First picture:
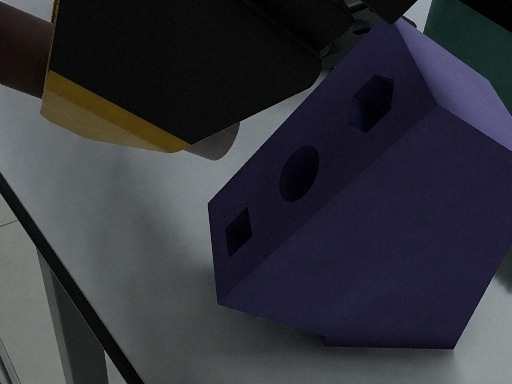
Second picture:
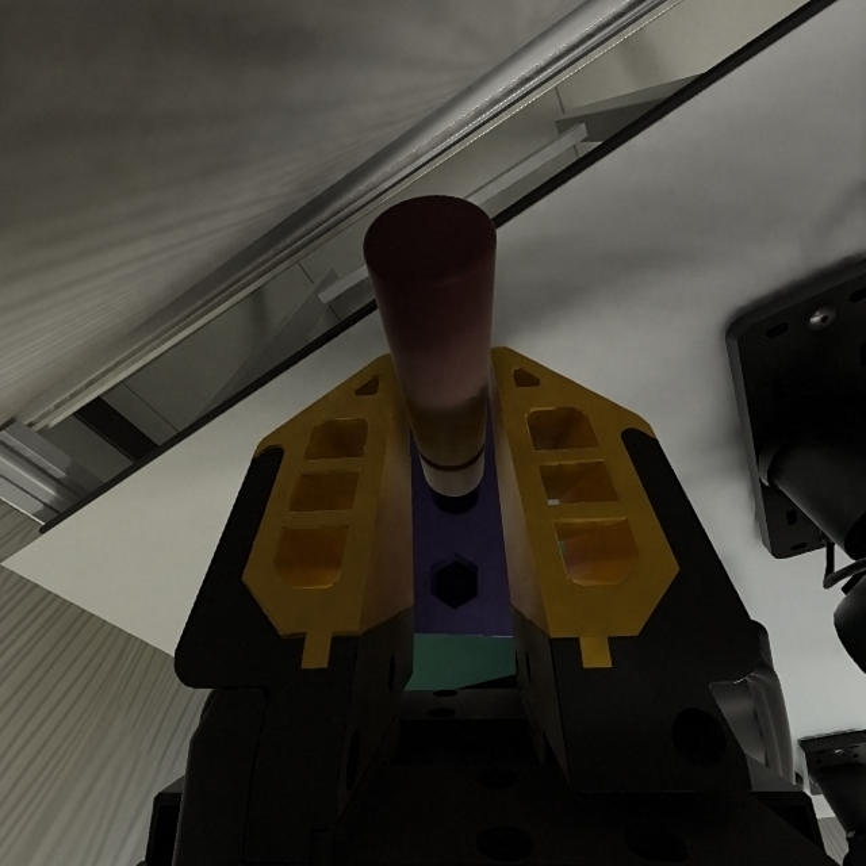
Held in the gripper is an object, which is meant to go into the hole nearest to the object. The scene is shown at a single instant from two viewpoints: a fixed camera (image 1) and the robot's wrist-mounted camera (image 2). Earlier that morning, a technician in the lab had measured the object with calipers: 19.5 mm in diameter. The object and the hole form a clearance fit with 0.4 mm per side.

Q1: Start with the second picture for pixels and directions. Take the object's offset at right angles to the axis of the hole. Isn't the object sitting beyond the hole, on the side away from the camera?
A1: No
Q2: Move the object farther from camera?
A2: Yes
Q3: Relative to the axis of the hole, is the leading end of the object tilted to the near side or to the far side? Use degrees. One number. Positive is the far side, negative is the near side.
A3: -4
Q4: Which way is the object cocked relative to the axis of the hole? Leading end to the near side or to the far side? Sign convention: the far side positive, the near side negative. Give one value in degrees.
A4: -4
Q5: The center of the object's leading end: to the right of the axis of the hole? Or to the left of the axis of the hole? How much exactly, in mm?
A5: Right, 0.2 mm
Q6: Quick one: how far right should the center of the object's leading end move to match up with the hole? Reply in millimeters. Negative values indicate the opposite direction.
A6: -0.2
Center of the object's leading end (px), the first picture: [225, 131]
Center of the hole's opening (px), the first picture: [298, 173]
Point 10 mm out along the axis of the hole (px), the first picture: [275, 162]
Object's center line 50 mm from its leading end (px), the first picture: [66, 69]
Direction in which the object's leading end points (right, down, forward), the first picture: [0.83, 0.29, 0.48]
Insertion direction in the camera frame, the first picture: [0.79, 0.34, 0.51]
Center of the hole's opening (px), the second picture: [454, 489]
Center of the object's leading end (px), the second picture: [453, 469]
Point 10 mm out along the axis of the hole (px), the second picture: [454, 481]
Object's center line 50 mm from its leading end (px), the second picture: [444, 384]
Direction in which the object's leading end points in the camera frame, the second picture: [0.09, 0.46, 0.88]
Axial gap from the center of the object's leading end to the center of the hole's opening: 31.6 mm
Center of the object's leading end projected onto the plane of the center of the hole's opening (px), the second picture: [455, 494]
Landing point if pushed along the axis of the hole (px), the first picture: [302, 168]
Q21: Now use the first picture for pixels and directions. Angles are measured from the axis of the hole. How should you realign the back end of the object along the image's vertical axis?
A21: Tilt it up
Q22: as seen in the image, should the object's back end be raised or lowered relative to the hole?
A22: it should be raised.
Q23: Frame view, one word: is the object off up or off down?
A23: up
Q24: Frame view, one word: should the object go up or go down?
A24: down
